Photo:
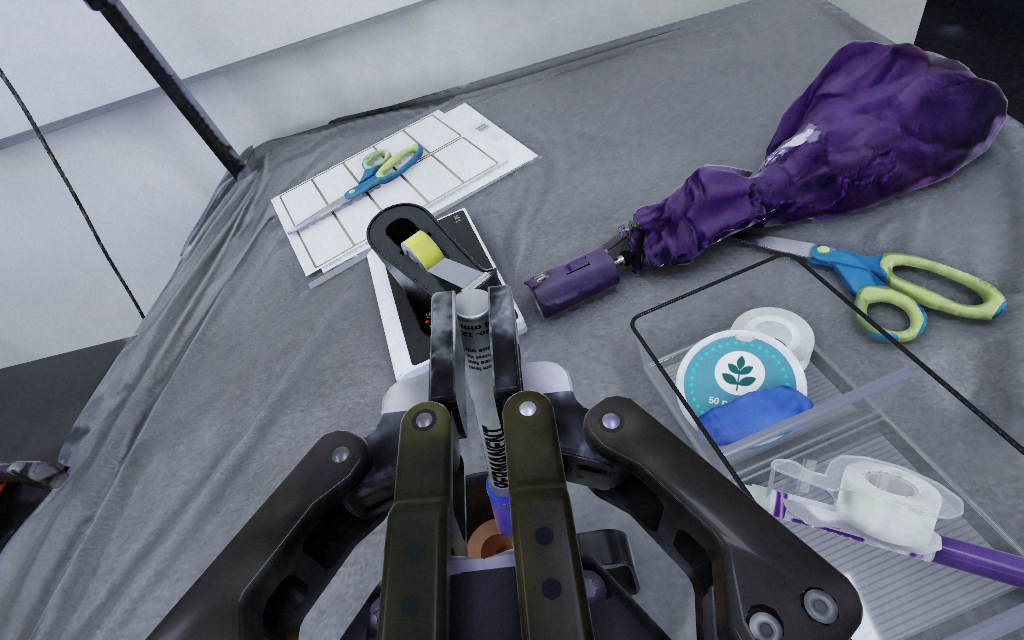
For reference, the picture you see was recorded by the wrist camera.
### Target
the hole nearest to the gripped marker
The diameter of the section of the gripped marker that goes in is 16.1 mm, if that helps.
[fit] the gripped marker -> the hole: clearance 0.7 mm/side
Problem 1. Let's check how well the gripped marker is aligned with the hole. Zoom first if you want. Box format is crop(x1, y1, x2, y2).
crop(430, 450, 580, 600)
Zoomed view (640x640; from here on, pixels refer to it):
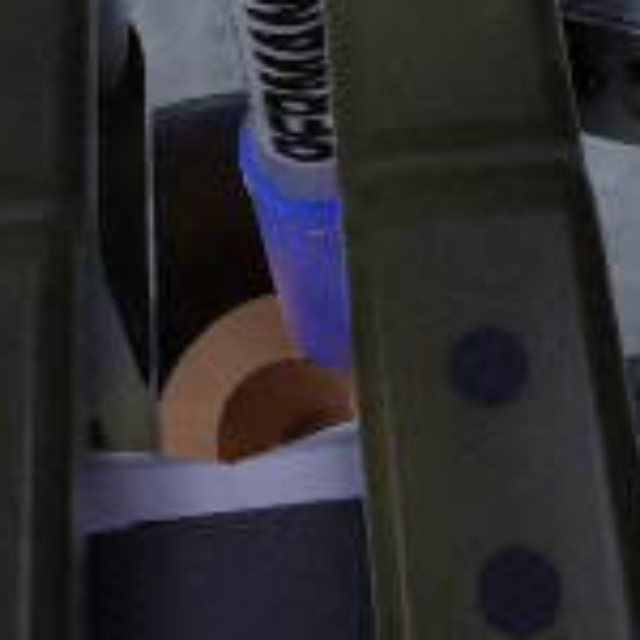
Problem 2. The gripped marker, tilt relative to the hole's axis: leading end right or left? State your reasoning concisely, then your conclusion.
Leading end at x=346, y=309
50 mm back along its center line: x=314, y=127
If it were straight, that would be at x=229, y=145
The difference has a component of 82.9 px right
At about 8.99 px/mm, that's 82.9 / 8.99 = 9.2 mm
Its back end leans asin(9.2 / 50) = 11° that way, so its leading end points left
Final answer: Left
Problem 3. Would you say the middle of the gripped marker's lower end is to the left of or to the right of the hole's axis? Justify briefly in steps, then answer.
Leading end at x=346, y=309, hole at x=285, y=432
Gap along the axis ≈ 3.2 mm
Pushed straight in, it lands at x=353, y=318
Its miss has a component of 67.5 px right
Scale that way ≈ 7.83 px/mm
Offset = 67.5 / 7.83 = 8.6 mm
Final answer: Right
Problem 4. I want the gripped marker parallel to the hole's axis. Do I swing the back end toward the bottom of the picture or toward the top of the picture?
Down
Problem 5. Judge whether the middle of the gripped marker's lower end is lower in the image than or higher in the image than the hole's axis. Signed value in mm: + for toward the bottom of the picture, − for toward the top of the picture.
-12.9
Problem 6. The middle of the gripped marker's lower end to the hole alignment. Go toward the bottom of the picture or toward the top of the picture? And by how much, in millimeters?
Down, 12.9 mm
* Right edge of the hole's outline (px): x=354, y=426
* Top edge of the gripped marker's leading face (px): x=346, y=247
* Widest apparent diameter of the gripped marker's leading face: 128 px
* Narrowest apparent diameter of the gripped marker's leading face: 123 px
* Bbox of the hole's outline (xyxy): [216, 358, 354, 508]
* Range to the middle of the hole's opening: 29.4 cm
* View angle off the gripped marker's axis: 22 degrees
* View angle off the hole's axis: 23 degrees
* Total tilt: 11 degrees
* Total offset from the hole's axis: 15.5 mm
